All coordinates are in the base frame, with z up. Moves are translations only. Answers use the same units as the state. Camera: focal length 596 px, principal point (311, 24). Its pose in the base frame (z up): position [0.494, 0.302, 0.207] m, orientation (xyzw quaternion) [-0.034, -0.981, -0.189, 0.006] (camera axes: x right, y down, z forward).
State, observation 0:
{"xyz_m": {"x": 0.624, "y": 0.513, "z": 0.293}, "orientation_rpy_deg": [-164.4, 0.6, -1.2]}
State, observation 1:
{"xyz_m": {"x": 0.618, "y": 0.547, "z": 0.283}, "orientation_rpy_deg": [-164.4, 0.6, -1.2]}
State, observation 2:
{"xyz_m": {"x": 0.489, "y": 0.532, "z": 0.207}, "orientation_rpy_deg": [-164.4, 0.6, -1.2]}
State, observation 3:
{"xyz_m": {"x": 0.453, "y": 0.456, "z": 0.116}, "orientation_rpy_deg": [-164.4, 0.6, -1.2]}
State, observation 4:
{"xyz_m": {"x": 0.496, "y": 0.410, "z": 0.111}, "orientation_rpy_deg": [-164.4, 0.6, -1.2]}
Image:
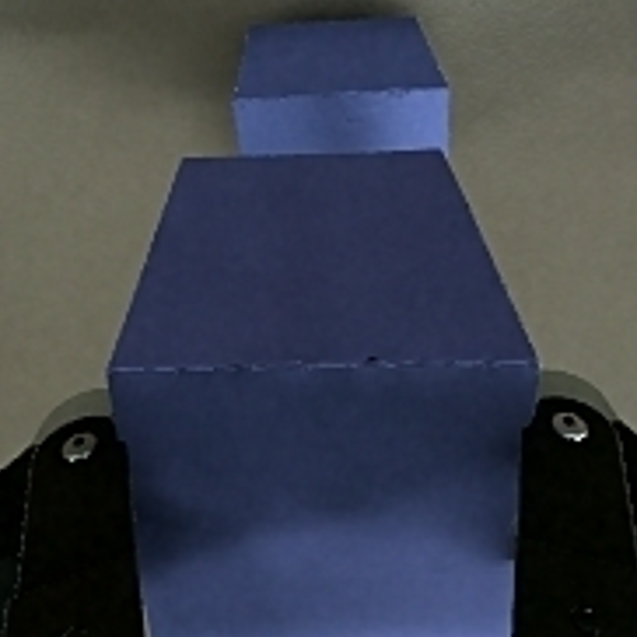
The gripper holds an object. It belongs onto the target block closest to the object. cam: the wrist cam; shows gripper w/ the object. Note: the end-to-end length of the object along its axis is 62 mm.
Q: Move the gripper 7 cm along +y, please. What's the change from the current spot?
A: {"x": 0.000, "y": 0.070, "z": 0.000}
